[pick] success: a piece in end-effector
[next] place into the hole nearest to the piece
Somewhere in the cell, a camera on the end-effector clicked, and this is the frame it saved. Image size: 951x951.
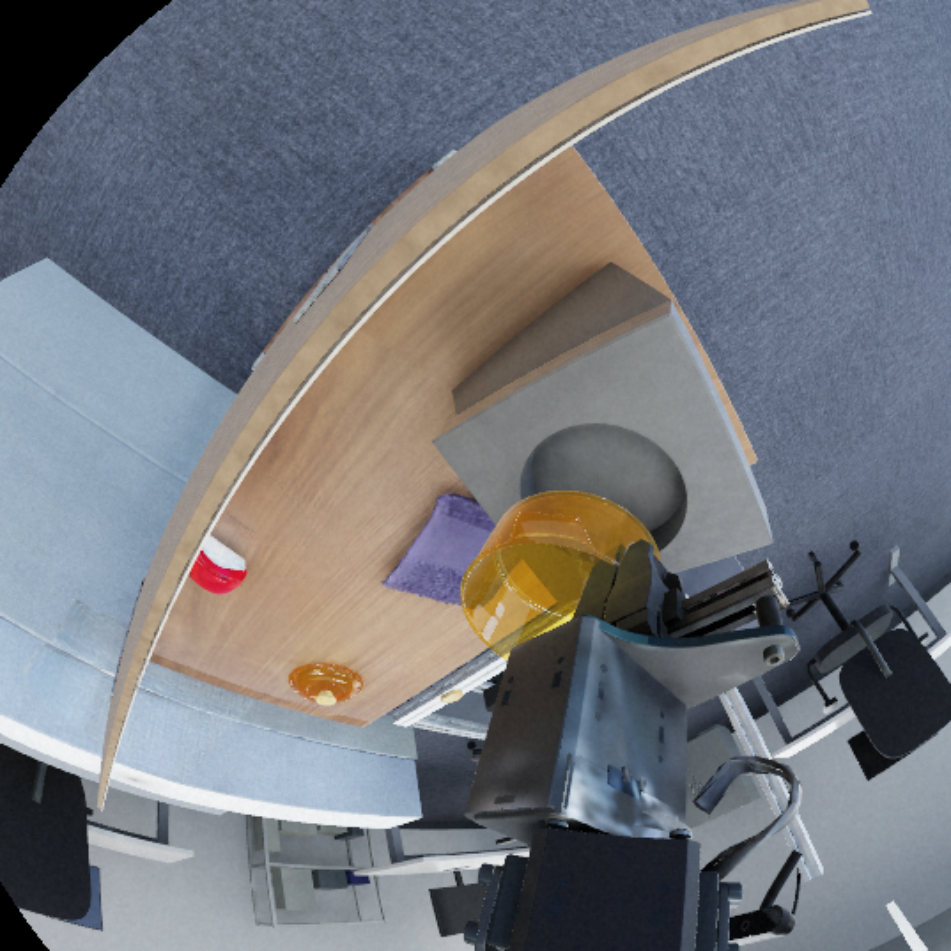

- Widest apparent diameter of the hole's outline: 169 px
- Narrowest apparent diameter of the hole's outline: 138 px
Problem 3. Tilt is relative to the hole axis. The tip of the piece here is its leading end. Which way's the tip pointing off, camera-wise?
Away from the camera.
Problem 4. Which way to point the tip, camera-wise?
Toward the camera.
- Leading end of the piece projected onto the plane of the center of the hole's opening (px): (586, 527)
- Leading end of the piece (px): (575, 561)
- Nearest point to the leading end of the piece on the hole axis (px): (592, 535)
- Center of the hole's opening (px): (601, 501)
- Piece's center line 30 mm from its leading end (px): (561, 607)
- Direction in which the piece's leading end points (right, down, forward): [0.21, -0.59, 0.78]
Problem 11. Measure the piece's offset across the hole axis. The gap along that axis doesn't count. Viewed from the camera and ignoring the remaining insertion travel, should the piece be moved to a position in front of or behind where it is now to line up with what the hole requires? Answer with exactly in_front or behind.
in_front
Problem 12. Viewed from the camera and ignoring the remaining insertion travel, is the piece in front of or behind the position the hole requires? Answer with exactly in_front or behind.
behind
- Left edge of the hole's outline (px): (520, 478)
